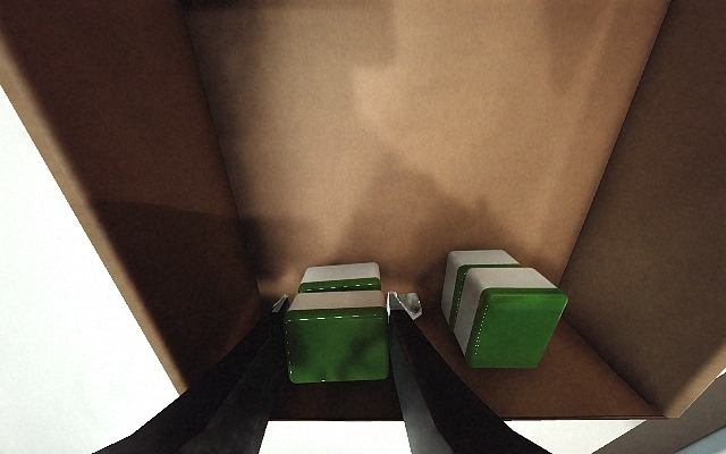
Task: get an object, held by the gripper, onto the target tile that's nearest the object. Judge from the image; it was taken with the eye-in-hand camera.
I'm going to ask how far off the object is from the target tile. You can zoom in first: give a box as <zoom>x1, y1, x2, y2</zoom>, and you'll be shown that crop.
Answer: <zoom>280, 210, 450, 380</zoom>
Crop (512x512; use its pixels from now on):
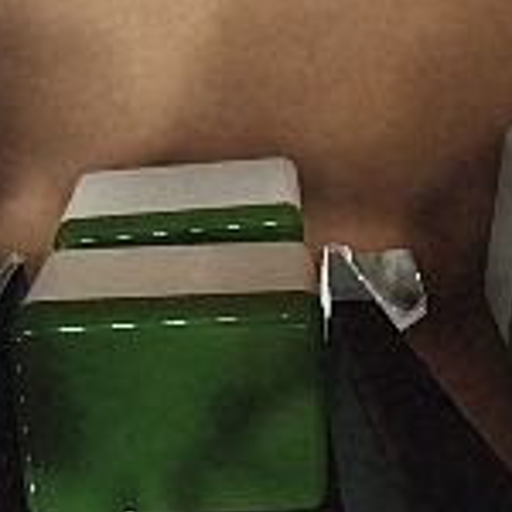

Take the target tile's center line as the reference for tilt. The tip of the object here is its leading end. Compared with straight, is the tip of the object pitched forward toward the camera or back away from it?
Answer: The tip is pitched back away from the camera.

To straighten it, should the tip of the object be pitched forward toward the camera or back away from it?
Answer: The tip should be pitched forward toward the camera.

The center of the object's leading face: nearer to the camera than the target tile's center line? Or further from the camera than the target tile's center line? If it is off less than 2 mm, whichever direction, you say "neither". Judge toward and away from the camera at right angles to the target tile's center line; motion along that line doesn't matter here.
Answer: neither

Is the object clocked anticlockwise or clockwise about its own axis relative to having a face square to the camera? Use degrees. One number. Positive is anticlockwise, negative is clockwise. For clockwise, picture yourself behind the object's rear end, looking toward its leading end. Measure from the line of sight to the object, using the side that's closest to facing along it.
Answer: 9.2

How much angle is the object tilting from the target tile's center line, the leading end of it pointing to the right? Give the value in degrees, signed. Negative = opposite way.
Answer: -0.1

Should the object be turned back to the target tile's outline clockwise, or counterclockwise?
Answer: counterclockwise
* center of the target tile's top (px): (186, 304)
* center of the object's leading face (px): (183, 328)
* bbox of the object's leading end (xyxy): [47, 235, 310, 415]
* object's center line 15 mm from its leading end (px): (175, 389)
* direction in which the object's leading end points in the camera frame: [-0.02, -0.20, 0.98]
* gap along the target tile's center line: 5.7 mm
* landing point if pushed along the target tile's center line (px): (186, 303)
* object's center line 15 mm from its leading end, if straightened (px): (173, 406)
